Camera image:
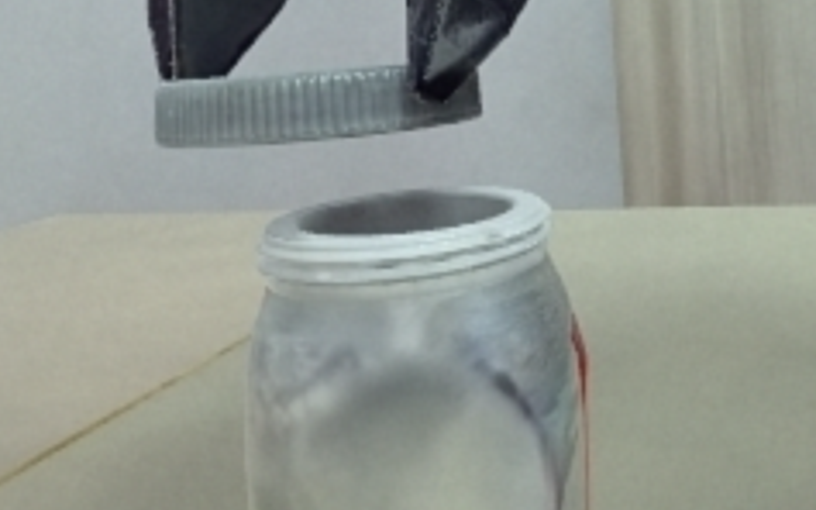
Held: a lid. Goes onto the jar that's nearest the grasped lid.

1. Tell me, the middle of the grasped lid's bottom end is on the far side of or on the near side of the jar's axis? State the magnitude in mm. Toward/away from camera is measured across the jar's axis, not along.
Can't tell exactly from this view: probably between 5.0 mm to the near side and 8.0 mm to the far side. I'd look again from closer, or from another side.
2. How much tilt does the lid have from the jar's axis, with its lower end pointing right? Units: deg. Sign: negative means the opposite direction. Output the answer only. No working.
0
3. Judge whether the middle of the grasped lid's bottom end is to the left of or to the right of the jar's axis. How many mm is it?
12.1 mm left
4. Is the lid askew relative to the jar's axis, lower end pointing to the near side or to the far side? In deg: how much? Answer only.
1° to the near side
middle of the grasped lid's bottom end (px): [326, 129]
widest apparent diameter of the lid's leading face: 329 px
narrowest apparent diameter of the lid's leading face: 19 px
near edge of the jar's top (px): [416, 238]
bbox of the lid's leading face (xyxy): [154, 113, 482, 149]
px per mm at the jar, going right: 6.4
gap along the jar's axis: 13.3 mm
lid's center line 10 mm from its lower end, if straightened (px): [322, 67]
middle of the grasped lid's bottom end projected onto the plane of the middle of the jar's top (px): [330, 212]
